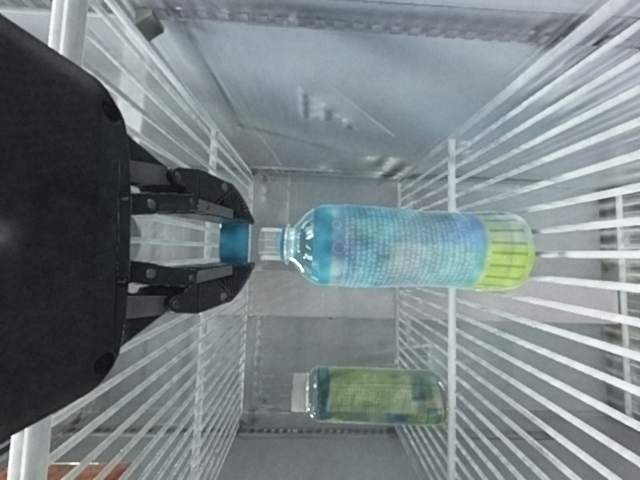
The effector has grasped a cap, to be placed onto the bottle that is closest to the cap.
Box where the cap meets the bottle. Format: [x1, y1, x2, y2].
[180, 180, 280, 280]
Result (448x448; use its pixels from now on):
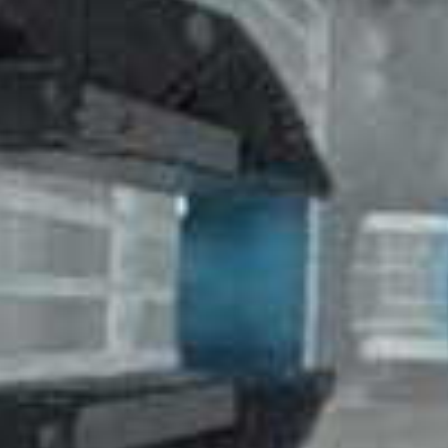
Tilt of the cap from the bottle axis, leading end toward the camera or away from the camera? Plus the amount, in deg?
away, 17°
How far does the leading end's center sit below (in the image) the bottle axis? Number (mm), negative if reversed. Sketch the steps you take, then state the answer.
Leading end at [307, 283], bottle at [367, 284]
Gap along the axis ≈ 9.7 mm
Pushed straight on, it lands at [363, 285]
Its miss has a component of 1.0 px down in the image
Scale that way ≈ 5.64 px/mm
Offset = 1.0 / 5.64 = 0.2 mm
Answer: 0.2
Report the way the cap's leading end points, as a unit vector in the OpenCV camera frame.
[0.95, 0.02, 0.32]
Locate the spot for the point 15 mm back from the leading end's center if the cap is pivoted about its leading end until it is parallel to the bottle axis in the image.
[220, 280]
